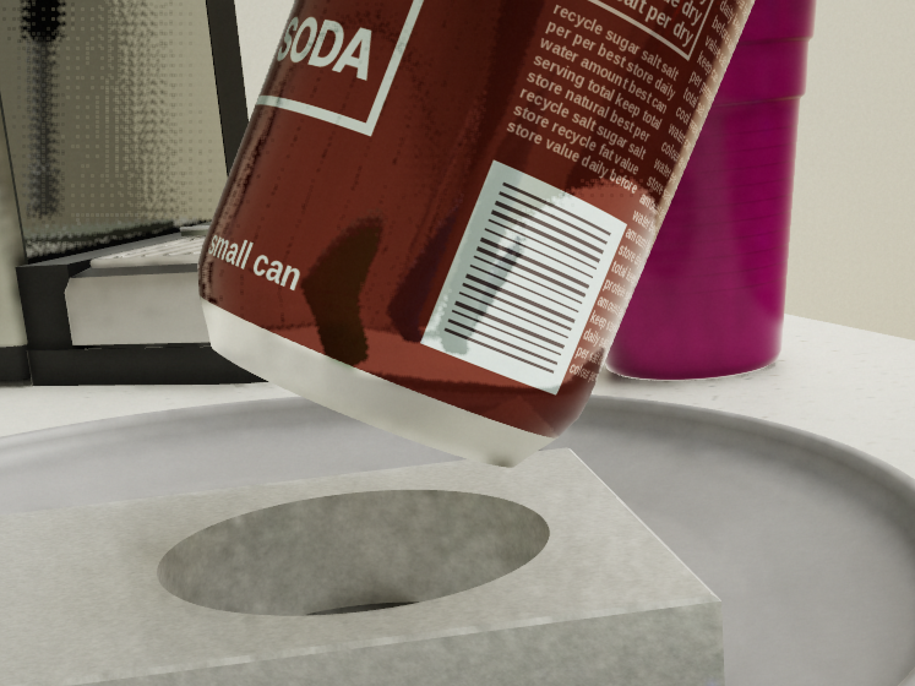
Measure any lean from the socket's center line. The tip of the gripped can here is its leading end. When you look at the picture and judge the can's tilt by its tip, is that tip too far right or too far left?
The tip is too far left.
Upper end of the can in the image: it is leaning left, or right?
right
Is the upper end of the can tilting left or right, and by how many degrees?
Right, 27.5 degrees
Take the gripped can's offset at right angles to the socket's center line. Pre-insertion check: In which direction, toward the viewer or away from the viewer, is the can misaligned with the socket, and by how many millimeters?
Toward the viewer, 7.3 mm
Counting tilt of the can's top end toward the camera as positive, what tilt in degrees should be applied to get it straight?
6.0°
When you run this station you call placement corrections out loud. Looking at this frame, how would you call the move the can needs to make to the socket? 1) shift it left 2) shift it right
1
